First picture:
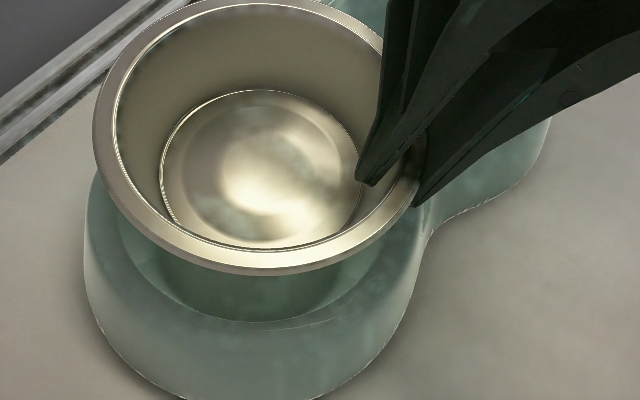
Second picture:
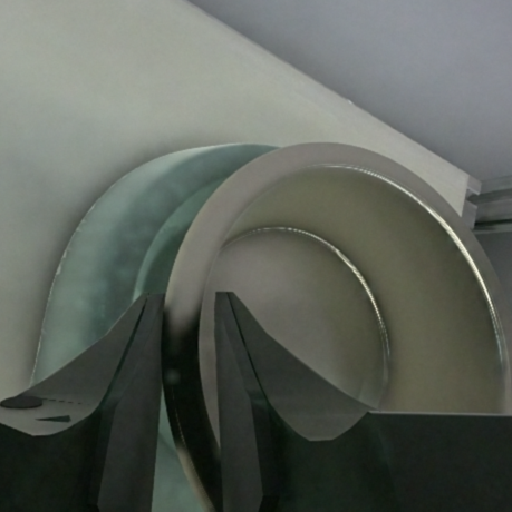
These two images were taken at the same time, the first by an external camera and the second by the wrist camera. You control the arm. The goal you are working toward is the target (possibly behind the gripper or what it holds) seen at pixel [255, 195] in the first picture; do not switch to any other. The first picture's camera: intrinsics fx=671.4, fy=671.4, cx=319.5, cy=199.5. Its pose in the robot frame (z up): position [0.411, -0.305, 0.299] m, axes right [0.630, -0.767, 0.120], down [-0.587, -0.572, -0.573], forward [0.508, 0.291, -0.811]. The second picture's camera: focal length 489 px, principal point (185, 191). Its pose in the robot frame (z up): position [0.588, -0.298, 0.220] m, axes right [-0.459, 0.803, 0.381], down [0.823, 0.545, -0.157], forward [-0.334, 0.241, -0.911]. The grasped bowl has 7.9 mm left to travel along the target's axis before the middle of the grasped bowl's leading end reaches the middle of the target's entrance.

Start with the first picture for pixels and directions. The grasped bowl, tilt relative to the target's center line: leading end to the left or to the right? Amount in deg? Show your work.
Leading end at (263, 170)
30 mm back along its center line: (264, 134)
If it were straight, that would be at (266, 127)
The difference has a component of 1.6 px to the left
At about 2.42 px/mm, that's 1.6 / 2.42 = 0.7 mm
Its rear end leans asin(0.7 / 30) = 1° that way, so its leading end points to the right
Answer: Right, 1°
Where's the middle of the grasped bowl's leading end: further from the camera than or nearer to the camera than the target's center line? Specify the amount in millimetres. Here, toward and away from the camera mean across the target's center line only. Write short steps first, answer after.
The first picture: leading end at (263, 170), target at (255, 195)
The second picture: leading end at (289, 347), target at (280, 321)
Let g be the gap along the axis, d the offset away from the first picture's camera, and s the offset to the right in the first picture
s ≈ 2.6 mm
In the first picture it looks 11.3 mm out along the axis: 0.58 g + 0.81 d - 0.01 s = 11.3
In the second picture it looks 8.7 mm across the axis (down is positive): 0.95 d + 0.31 s = 8.7
Solving: g = 7.9 mm, d = 8.3 mm
Answer: Further, 8.3 mm
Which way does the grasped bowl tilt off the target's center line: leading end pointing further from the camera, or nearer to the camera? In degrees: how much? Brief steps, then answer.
Leading end at (263, 170)
30 mm back along its center line: (264, 134)
If it were straight, that would be at (266, 127)
The difference has a component of 7.1 px nearer to the camera
At about 1.83 px/mm, that's 7.1 / 1.83 = 3.9 mm
Its rear end leans asin(3.9 / 30) = 7° that way, so its leading end points further from the camera
Answer: Further, 7°
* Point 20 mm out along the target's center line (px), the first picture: (257, 168)
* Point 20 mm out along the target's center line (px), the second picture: (311, 326)
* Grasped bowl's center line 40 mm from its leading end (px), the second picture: (363, 346)
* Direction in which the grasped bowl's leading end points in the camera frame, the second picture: [-0.38, 0.28, 0.88]
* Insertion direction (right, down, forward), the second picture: [-0.38, 0.16, 0.91]
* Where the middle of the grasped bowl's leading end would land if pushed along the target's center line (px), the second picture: (278, 344)
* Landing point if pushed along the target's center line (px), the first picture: (262, 181)
